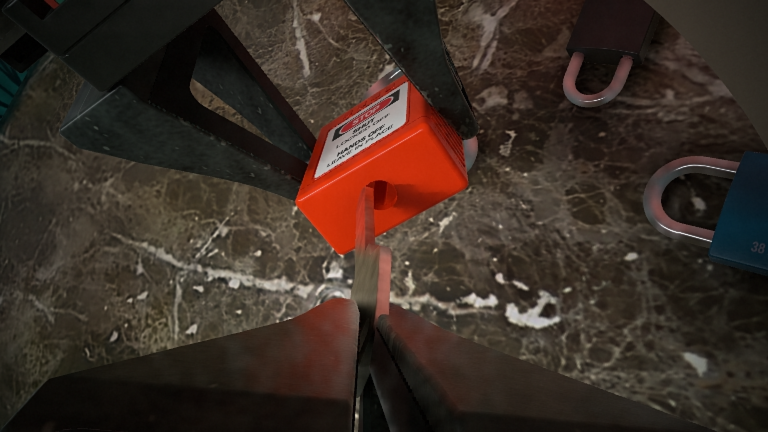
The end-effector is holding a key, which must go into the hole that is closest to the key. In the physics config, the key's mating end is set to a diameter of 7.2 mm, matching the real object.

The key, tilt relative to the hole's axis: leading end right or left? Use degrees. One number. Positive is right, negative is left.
-5

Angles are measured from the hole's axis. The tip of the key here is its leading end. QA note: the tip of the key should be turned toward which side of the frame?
Right

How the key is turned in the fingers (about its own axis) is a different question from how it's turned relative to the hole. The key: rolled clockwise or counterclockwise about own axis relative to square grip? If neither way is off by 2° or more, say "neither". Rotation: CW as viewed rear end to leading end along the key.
clockwise

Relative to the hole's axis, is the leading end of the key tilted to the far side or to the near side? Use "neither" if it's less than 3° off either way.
neither

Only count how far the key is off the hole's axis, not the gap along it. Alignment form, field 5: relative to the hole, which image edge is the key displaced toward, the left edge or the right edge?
Left edge

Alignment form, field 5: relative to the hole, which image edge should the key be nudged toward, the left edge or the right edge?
Right edge

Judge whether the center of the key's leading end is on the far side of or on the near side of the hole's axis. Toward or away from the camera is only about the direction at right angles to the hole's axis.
near side

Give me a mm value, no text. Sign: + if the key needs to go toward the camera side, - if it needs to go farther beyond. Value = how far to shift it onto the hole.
-2

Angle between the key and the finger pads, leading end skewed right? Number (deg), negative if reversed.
-2
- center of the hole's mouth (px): (379, 195)
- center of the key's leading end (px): (364, 194)
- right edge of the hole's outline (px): (397, 197)
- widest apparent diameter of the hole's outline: 34 px
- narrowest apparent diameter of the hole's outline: 30 px
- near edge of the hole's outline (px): (382, 180)
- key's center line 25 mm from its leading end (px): (364, 255)
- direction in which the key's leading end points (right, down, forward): [-0.03, -0.52, 0.86]
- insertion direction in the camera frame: [0.05, -0.52, 0.85]
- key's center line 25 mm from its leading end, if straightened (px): (354, 255)
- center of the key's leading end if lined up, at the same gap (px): (379, 202)
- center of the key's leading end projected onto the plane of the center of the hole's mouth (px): (365, 187)
